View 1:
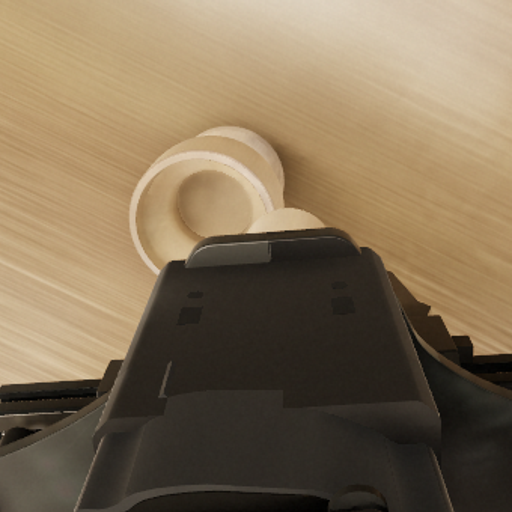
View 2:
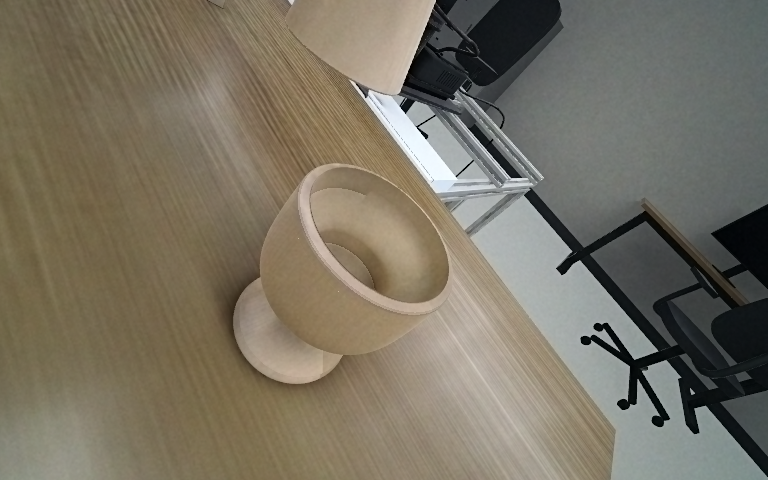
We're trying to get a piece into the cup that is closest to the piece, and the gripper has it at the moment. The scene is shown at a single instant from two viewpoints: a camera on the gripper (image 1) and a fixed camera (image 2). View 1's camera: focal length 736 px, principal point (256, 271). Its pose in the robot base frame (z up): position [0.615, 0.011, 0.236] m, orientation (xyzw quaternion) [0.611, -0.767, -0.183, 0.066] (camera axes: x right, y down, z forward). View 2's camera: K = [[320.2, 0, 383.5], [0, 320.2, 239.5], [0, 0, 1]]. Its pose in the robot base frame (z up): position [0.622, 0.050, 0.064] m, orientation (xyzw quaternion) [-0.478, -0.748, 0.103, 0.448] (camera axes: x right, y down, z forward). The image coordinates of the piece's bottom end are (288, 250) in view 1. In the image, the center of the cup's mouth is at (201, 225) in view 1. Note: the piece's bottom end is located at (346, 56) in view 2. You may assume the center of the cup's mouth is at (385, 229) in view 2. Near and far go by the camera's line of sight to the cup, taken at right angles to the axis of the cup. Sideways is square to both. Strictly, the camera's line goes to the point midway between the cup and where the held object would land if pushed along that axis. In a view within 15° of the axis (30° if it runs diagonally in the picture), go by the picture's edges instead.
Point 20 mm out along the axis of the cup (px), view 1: (188, 246)
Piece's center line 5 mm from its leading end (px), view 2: (358, 31)
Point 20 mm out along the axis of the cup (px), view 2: (437, 174)
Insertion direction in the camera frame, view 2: [-0.57, 0.58, 0.58]
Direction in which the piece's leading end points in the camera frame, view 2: [-0.52, 0.64, 0.57]
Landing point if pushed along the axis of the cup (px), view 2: (293, 153)
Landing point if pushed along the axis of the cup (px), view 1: (295, 222)
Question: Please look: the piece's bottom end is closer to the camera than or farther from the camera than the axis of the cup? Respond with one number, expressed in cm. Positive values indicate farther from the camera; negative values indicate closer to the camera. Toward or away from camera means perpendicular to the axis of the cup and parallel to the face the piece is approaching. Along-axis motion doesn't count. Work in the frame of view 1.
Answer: -1.32
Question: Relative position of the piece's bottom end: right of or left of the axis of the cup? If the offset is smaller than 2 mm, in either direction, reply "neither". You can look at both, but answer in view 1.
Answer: Right
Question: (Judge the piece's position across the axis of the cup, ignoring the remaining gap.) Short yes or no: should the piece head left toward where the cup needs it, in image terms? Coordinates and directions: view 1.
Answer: Yes
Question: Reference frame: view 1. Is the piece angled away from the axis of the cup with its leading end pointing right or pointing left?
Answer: Left
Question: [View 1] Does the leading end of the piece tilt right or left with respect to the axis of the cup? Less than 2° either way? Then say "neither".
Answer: Left
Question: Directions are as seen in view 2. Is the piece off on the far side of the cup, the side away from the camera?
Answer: Yes
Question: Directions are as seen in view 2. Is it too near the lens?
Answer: No
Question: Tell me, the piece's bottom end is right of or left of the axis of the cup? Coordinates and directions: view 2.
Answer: Left
